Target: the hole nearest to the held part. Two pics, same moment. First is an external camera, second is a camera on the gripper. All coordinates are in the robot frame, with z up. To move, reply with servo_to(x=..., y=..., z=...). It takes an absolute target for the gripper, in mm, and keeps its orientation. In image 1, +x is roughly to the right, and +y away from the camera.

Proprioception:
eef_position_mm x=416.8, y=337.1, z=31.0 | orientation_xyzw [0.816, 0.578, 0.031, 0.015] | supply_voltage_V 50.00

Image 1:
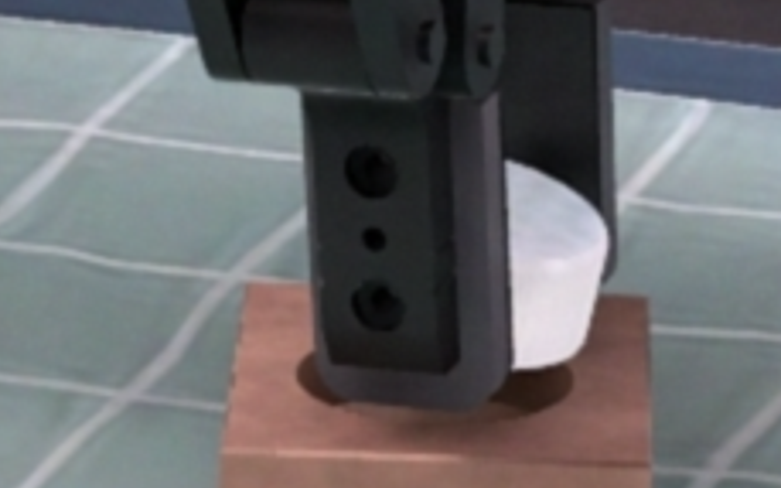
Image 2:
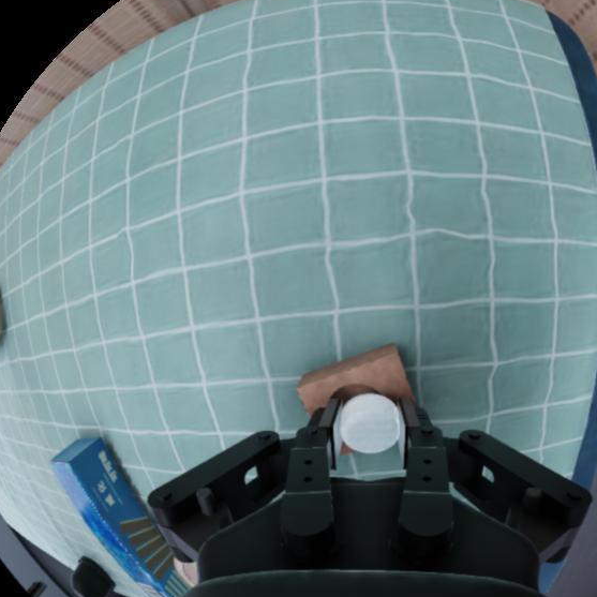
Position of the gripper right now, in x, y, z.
x=416.8, y=337.1, z=31.0
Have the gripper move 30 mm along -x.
servo_to(x=386.8, y=337.1, z=31.0)
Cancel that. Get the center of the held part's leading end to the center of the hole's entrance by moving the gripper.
servo_to(x=414.3, y=330.4, z=24.8)
